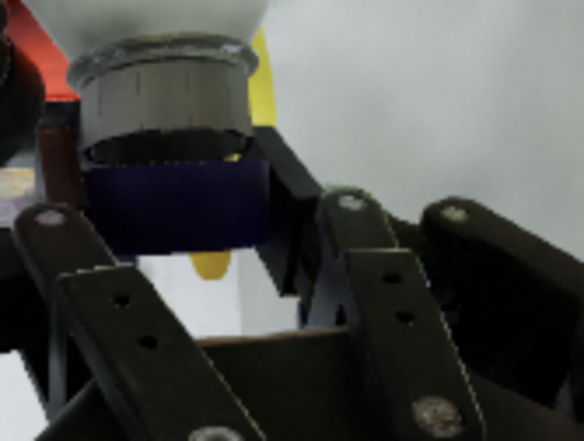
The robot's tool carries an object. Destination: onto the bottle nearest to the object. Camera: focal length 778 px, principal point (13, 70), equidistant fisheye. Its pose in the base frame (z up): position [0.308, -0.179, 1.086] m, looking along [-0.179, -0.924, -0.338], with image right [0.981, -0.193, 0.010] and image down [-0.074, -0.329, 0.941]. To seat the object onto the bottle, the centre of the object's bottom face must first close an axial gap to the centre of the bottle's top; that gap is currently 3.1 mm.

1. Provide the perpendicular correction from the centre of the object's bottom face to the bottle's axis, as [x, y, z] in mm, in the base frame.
[0.3, 0.4, 0.0]
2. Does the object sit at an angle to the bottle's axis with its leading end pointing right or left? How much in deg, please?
right, 1°
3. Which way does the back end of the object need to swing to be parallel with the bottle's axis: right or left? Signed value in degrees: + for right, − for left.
1
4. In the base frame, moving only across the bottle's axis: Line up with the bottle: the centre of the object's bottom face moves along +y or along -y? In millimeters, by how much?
Hard to tell from this view: somewhere between 4.0 mm -y and 9.0 mm +y. I'd look again from closer, or from another side.
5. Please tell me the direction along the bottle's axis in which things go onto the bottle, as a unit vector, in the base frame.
[0.00, 0.00, -1.00]
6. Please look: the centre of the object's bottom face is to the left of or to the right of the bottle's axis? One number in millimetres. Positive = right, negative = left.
-0.3
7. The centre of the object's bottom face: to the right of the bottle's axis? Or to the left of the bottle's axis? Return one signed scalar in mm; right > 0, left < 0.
-0.3
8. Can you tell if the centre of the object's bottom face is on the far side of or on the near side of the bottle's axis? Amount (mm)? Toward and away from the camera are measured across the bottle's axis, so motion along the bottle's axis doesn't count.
Can't tell exactly from this view: probably between 5.0 mm to the near side and 8.0 mm to the far side. I'd look again from closer, or from another side.
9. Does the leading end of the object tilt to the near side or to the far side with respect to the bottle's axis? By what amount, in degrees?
near side, 9°
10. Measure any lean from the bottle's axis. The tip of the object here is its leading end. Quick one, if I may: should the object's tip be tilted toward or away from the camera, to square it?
Away
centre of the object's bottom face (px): (167, 166)
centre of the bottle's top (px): (168, 150)
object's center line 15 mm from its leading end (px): (170, 239)
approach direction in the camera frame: [-0.01, -0.94, 0.34]
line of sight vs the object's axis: 87°
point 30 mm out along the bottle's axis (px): (176, 298)
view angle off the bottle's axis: 77°
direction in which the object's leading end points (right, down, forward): [-0.02, -0.98, 0.18]
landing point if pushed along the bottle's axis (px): (167, 151)
